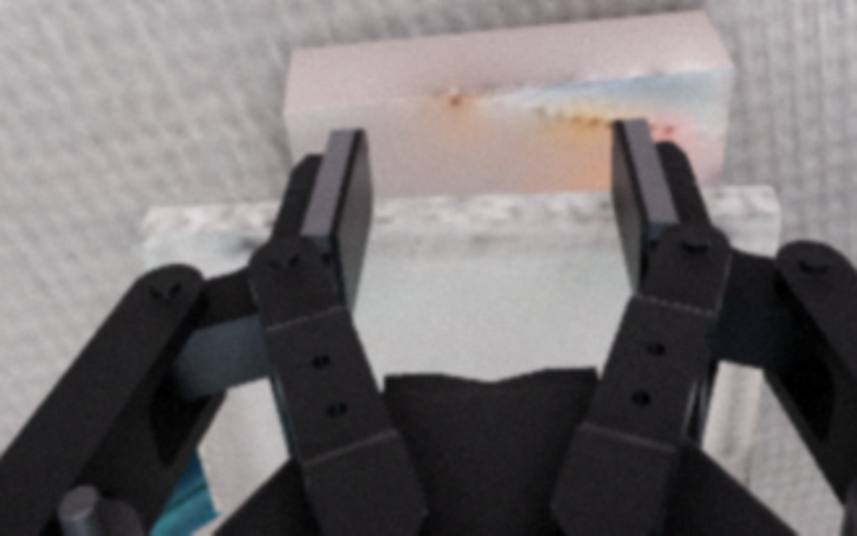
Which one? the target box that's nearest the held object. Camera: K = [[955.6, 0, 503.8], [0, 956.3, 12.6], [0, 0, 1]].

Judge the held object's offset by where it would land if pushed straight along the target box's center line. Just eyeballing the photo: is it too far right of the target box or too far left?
It's too far left.
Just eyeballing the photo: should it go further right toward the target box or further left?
It should go further right.
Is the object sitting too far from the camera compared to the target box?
No
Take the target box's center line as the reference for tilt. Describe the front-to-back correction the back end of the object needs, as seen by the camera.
Leaning away from the camera
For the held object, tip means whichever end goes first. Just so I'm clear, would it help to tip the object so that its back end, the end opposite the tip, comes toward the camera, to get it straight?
No
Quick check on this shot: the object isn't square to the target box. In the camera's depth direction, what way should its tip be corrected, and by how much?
Toward the camera, 2°
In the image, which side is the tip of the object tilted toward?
Right
